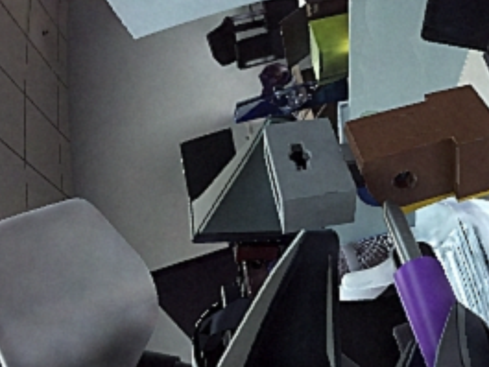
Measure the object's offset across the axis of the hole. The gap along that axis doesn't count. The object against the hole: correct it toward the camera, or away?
toward the camera
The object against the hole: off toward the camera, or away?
away
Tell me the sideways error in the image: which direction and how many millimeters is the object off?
Left, 8.1 mm
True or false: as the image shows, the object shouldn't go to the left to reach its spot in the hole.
True
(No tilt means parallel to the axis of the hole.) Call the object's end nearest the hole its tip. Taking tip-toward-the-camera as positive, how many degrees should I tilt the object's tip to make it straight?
-4.2 degrees
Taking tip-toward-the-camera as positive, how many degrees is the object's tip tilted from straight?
4.2 degrees
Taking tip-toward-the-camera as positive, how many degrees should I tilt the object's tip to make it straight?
-4.2 degrees
